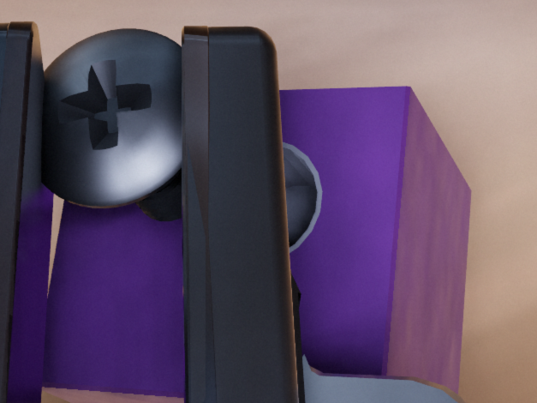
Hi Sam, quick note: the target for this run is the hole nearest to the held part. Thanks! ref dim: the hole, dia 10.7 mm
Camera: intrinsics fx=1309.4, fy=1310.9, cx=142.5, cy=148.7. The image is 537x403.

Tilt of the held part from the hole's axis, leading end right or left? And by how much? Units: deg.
left, 6°
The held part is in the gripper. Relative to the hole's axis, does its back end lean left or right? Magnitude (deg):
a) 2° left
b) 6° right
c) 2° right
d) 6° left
b
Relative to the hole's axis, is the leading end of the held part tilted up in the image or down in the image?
down
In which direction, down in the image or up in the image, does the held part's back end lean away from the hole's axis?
up
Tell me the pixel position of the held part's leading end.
(173,193)
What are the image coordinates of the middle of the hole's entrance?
(258,201)
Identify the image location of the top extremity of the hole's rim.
(255,144)
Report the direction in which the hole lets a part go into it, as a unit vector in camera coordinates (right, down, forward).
[0.40, 0.36, 0.84]
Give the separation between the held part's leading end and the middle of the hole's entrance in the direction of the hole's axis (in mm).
3.9 mm
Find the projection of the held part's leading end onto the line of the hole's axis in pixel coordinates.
(242,186)
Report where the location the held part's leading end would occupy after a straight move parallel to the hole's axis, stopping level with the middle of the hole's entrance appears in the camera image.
(190,207)
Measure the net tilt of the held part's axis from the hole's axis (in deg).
6°
